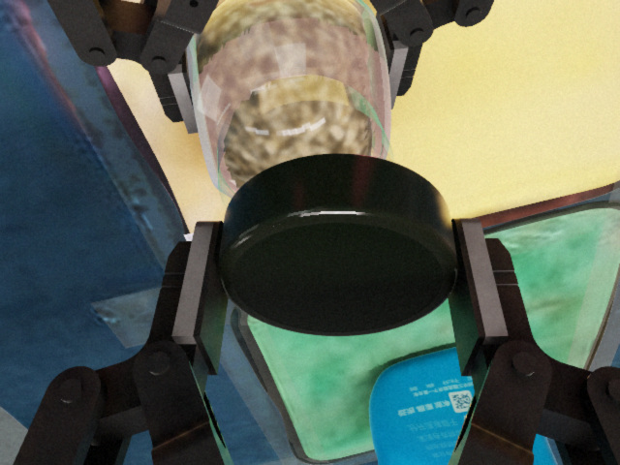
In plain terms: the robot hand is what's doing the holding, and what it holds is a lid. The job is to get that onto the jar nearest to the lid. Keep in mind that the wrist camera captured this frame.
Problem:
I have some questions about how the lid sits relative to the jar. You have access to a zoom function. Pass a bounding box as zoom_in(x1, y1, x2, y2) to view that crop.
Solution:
zoom_in(160, 110, 480, 430)
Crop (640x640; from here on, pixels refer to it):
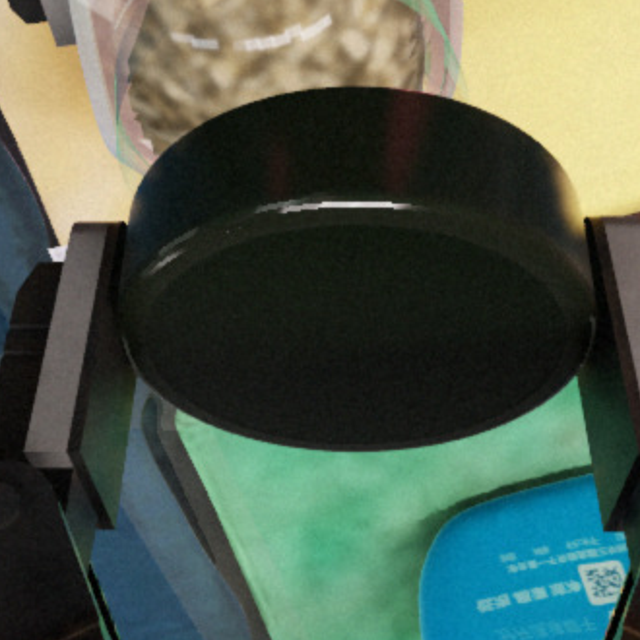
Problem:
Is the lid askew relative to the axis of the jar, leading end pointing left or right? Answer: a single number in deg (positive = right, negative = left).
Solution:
12
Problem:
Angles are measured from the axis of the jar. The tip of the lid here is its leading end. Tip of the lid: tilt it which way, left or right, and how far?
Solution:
12° to the left
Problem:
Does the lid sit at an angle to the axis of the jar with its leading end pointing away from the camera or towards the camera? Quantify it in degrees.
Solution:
towards, 10°
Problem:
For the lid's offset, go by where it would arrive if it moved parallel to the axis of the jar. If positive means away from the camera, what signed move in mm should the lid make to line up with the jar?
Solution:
+2 mm
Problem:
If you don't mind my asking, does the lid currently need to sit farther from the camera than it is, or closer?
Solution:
farther
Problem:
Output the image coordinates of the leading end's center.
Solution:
(353, 243)
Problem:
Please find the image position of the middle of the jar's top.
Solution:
(287, 104)
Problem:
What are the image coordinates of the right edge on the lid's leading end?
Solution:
(582, 223)
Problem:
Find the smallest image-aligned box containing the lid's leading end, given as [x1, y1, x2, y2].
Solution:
[129, 83, 581, 357]
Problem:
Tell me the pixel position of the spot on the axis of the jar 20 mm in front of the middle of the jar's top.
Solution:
(304, 174)
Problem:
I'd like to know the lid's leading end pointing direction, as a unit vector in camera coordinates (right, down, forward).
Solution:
[0.03, -0.80, 0.60]
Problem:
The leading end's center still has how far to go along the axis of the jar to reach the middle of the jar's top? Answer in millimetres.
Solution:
41 mm
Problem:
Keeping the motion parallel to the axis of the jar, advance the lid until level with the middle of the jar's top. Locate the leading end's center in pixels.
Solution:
(311, 90)
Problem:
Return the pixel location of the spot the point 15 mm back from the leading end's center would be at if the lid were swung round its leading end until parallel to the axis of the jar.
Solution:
(373, 316)
